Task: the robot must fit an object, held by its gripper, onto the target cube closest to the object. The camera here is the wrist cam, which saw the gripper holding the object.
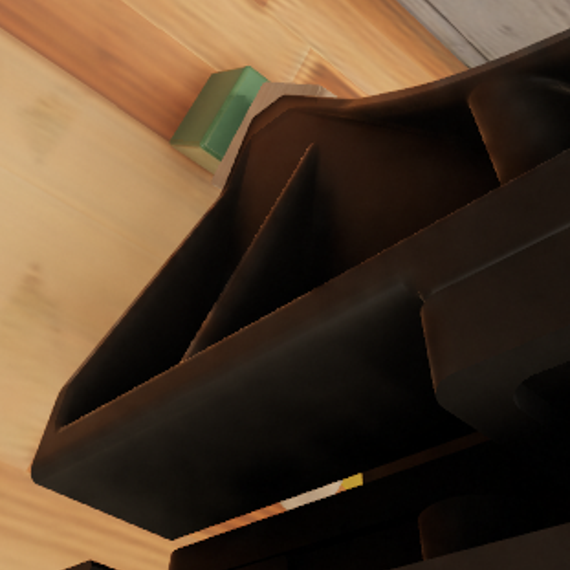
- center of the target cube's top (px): (260, 128)
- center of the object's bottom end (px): (280, 155)
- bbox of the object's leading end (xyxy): [208, 80, 343, 230]
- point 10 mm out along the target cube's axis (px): (276, 128)
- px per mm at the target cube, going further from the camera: 2.8
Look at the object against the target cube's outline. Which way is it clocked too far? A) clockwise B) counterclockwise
B
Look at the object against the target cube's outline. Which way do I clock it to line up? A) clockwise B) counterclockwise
A
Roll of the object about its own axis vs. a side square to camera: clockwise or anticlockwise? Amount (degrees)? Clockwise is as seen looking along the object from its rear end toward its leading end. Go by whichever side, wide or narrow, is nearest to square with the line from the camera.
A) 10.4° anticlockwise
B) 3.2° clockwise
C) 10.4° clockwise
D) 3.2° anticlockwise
C
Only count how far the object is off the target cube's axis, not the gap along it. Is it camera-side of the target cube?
Yes.
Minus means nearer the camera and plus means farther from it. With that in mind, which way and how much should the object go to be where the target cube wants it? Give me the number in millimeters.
+4.6 mm
